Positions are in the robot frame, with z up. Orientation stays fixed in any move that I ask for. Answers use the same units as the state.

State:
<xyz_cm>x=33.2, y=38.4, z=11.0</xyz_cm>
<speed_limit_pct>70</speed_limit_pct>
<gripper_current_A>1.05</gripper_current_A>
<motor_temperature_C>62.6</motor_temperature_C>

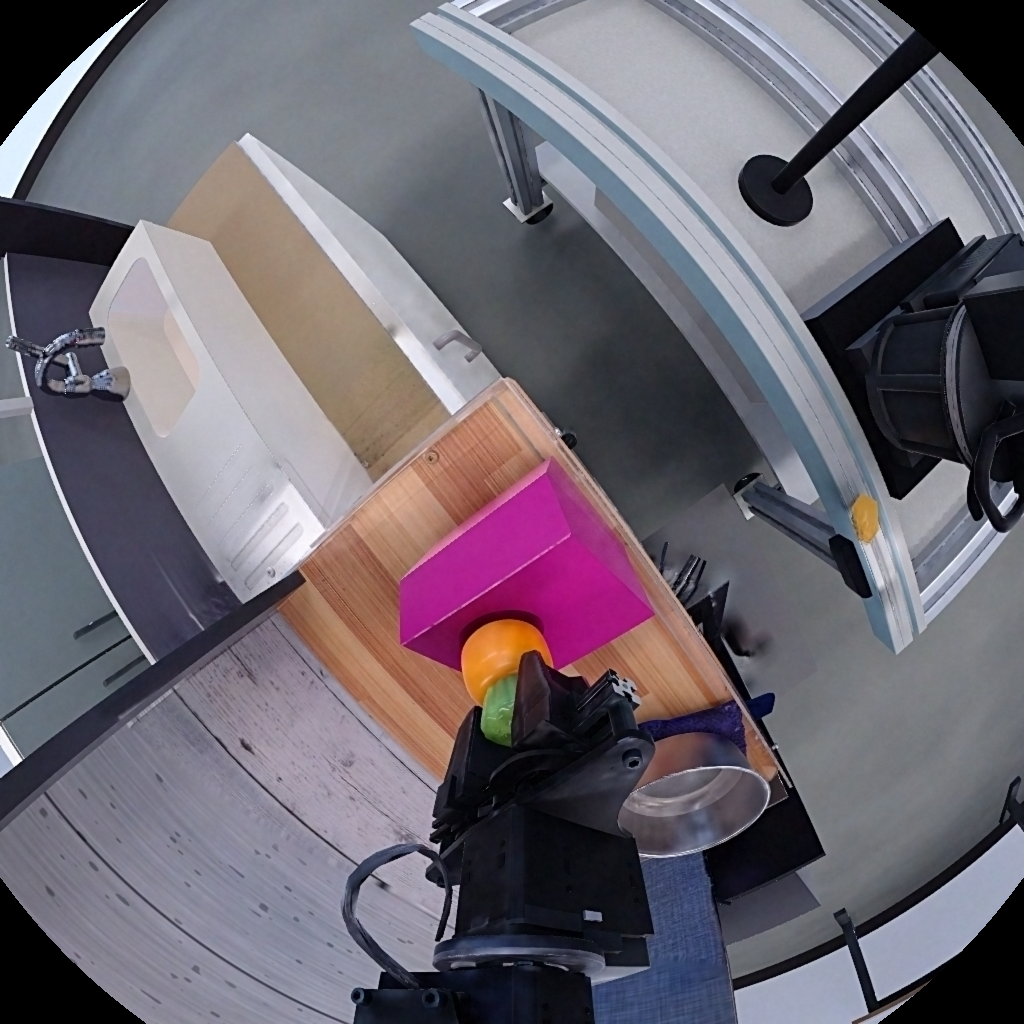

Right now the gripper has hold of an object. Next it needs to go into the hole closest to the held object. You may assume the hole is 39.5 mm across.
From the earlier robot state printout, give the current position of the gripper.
x=33.2, y=38.4, z=11.0
